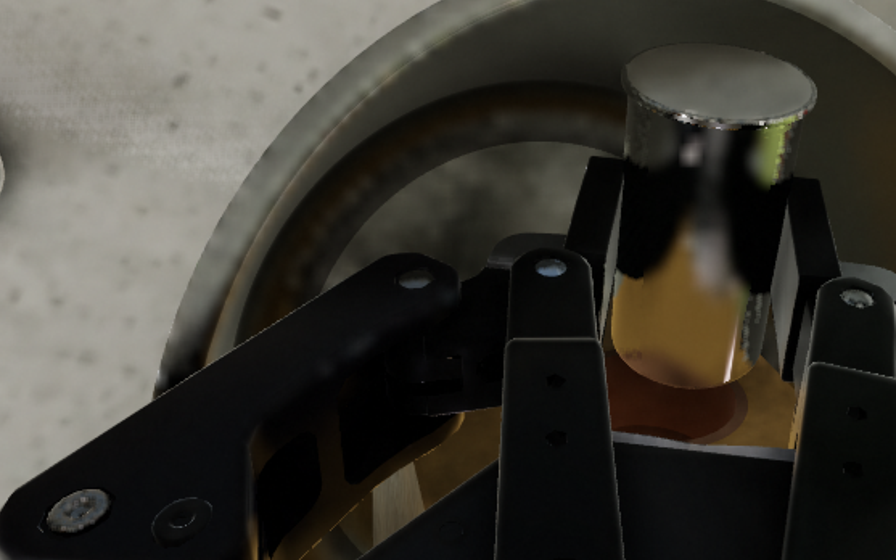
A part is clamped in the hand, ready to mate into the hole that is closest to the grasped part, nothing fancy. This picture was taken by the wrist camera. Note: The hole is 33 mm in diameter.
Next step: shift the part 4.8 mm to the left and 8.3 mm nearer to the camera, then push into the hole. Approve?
No. Tilt the part's tail end 11.9° further from the camera, pivoting on its leading end. Then make that move, and guide it straight in.
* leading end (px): (686, 338)
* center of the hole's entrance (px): (656, 393)
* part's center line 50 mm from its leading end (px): (713, 128)
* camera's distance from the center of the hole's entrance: 18.5 cm
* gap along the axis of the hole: 8.9 mm
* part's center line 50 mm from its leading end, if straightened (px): (714, 109)
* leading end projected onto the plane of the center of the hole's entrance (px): (681, 374)
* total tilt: 11.9°
